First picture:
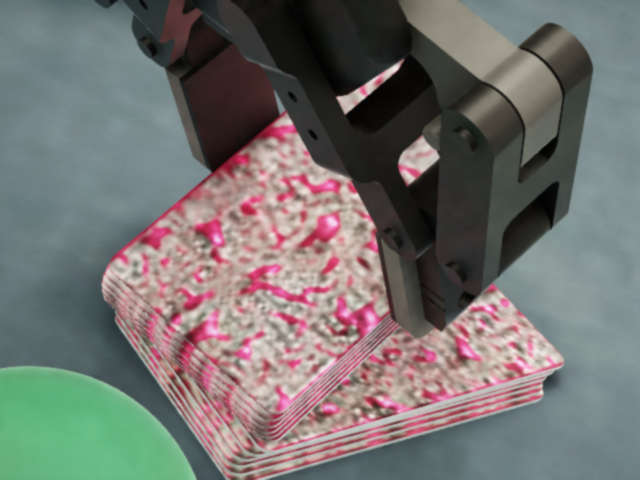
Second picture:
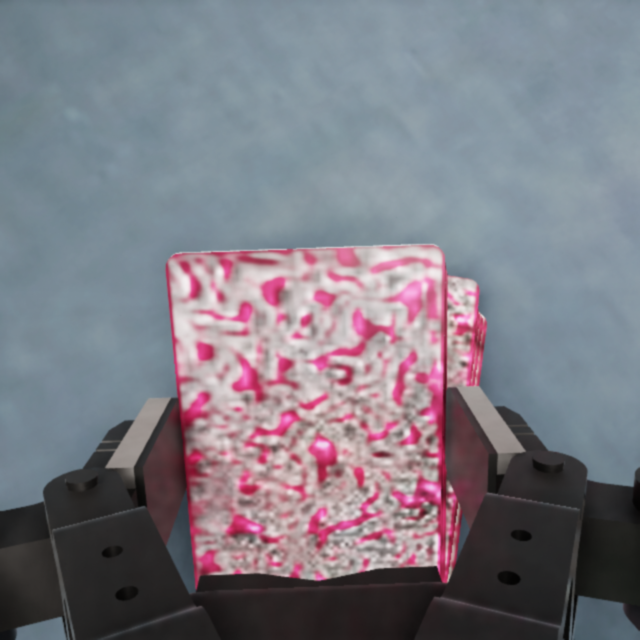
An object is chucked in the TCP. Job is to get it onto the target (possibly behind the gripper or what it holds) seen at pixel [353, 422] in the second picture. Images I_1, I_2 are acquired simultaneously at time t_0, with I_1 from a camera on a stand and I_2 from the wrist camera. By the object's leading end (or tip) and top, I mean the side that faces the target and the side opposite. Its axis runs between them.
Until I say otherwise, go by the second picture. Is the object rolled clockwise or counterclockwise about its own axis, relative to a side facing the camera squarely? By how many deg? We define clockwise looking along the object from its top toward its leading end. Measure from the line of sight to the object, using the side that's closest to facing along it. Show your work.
Across its leading end, its midline runs from [192, 455] to [445, 443]
Square to the camera, that would run from [192, 454] to [445, 445]
So it's rolled about 1° counterclockwise
Answer: Counterclockwise, 1°
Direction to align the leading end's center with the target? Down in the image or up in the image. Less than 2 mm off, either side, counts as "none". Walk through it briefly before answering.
Leading end at [319, 449], target at [353, 422]
Gap along the axis ≈ 21.9 mm
Pushed straight on, it lands at [319, 453]
Its miss has a component of 30.3 px down in the image
Scale that way ≈ 3.81 px/mm
Offset = 30.3 / 3.81 = 8.0 mm
Answer: Up
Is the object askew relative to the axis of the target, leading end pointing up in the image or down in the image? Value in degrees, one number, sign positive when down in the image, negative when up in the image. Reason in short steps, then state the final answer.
Leading end at [319, 449]
10 mm back along its center line: [320, 470]
If it were straight, that would be at [319, 448]
The difference has a component of 22.3 px down in the image
At about 4.65 px/mm, that's 22.3 / 4.65 = 4.8 mm
Its top leans asin(4.8 / 10) = 29° that way, so its leading end points up in the image
Answer: -29
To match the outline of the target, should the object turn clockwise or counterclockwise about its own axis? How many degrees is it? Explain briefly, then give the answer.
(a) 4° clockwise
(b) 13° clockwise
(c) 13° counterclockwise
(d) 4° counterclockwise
Across its leading end, its midline runs from [192, 455] to [445, 443]
Matched to the target, that would run from [193, 430] to [442, 468]
So it's rolled about 13° counterclockwise
Answer: b
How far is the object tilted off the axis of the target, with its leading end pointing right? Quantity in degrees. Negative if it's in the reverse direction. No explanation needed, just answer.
-1
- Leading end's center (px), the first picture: [321, 240]
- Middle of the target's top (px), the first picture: [351, 325]
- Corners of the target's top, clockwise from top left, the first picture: [123, 283], [432, 218], [572, 366], [252, 457]
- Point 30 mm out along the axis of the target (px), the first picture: [381, 225]
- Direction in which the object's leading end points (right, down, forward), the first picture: [0.15, 0.54, 0.83]
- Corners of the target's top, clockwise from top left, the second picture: [275, 246], [484, 280], [442, 622], [209, 579]
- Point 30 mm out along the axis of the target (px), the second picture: [360, 412]
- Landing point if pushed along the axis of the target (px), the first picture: [301, 313]
